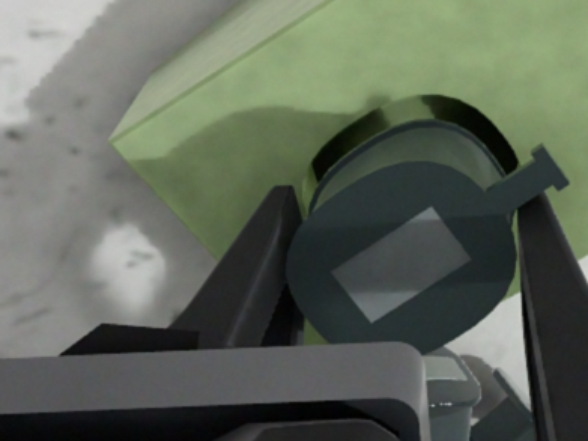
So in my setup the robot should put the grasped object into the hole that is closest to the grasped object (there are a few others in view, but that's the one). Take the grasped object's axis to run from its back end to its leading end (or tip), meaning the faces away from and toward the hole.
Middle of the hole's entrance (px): (412, 190)
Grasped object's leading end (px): (411, 212)
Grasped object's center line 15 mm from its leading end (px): (403, 250)
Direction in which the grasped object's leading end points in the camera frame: [0.01, -0.28, 0.96]
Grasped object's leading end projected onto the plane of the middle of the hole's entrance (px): (413, 191)

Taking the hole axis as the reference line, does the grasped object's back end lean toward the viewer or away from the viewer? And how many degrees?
9° toward

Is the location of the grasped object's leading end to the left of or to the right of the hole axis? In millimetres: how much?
0.1 mm right

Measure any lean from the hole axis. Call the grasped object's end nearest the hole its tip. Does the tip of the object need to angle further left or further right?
Further left

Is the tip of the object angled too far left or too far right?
Too far right
